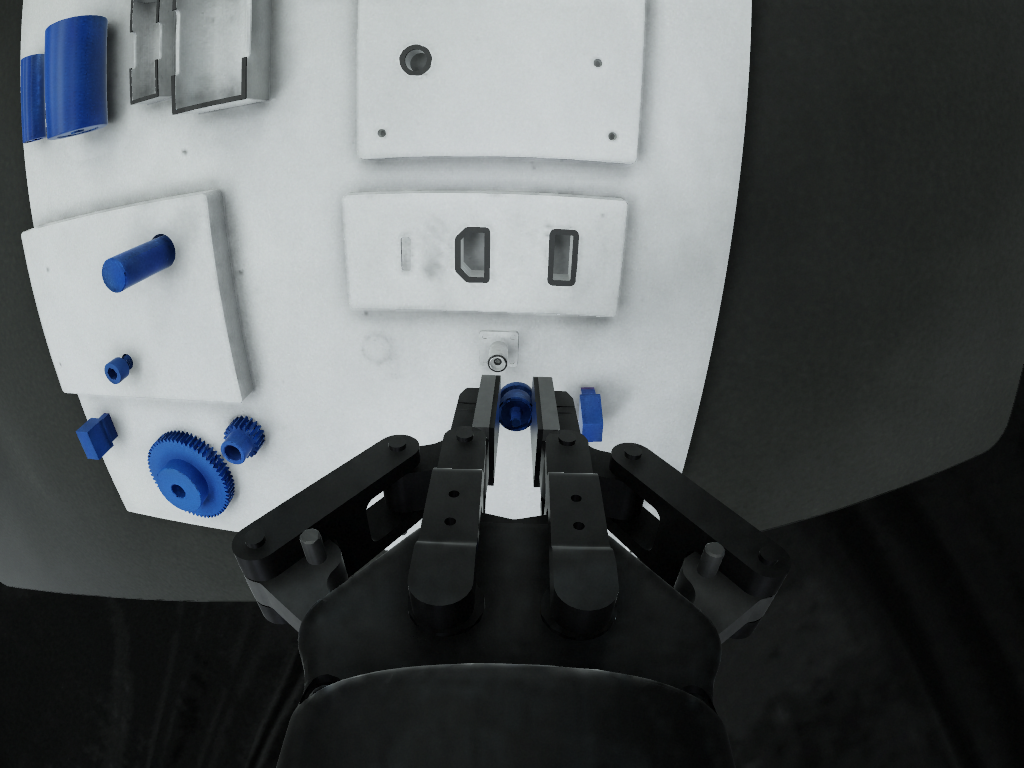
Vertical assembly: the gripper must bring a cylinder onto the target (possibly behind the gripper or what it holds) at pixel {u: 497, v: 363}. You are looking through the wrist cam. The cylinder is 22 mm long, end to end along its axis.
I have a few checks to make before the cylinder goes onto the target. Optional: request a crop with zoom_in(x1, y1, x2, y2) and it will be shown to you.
zoom_in(430, 310, 580, 460)
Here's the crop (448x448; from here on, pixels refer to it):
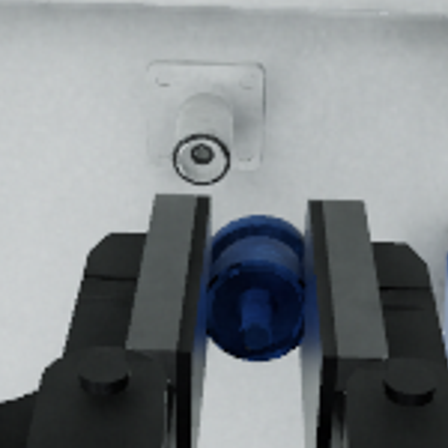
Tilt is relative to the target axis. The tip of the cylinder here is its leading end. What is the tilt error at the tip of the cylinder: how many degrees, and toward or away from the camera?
7.7° away from the camera
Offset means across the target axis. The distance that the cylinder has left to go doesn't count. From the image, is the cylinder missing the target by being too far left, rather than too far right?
No
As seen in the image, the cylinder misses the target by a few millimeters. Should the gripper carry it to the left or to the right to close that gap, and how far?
To the left, 8 mm
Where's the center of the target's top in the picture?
(201, 160)
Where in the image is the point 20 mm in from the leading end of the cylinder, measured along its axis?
(257, 330)
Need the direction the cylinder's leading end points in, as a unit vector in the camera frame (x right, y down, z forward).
[0.01, -0.35, 0.94]
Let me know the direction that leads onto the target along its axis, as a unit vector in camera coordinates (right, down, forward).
[0.02, -0.48, 0.88]
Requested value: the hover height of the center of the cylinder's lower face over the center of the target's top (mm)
26 mm
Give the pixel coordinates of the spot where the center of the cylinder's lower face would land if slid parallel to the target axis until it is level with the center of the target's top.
(259, 173)
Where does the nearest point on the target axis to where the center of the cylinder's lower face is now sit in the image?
(193, 250)
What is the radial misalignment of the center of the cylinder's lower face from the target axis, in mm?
9 mm
